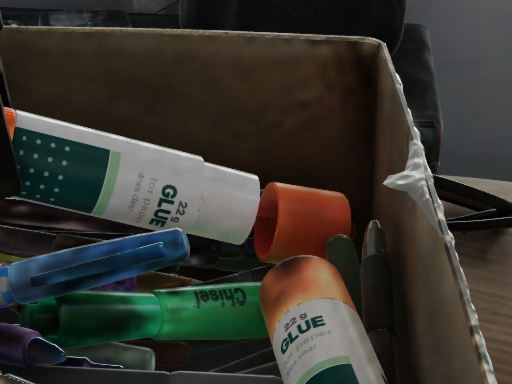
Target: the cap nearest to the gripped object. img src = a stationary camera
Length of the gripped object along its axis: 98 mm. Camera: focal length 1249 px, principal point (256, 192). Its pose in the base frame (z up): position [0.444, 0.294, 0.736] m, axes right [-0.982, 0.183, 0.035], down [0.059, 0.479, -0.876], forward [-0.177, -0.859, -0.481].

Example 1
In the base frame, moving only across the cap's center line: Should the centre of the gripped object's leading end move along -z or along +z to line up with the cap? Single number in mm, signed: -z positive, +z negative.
3
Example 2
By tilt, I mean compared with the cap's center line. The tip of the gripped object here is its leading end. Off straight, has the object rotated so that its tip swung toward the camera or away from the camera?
Away from the camera
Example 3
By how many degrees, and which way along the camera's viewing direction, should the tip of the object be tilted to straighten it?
2° toward the camera
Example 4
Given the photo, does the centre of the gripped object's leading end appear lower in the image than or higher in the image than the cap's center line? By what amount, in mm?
3 mm higher
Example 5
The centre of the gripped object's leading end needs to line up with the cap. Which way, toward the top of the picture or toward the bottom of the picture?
Down
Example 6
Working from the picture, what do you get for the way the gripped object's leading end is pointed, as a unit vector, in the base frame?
[-0.95, 0.00, -0.32]
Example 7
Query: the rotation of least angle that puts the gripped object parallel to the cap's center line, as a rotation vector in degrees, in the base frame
[0, 6, 0]
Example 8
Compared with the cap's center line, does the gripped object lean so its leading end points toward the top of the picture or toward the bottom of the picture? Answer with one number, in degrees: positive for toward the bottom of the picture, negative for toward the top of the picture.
5
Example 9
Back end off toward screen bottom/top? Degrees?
Toward screen top, 5°
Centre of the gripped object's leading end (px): (246, 209)
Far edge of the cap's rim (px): (255, 220)
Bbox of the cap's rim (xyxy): [254, 185, 278, 258]
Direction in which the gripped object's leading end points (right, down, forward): [0.92, 0.23, 0.32]
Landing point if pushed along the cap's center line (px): (268, 212)
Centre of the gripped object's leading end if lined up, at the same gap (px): (244, 218)
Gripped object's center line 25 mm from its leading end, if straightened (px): (171, 199)
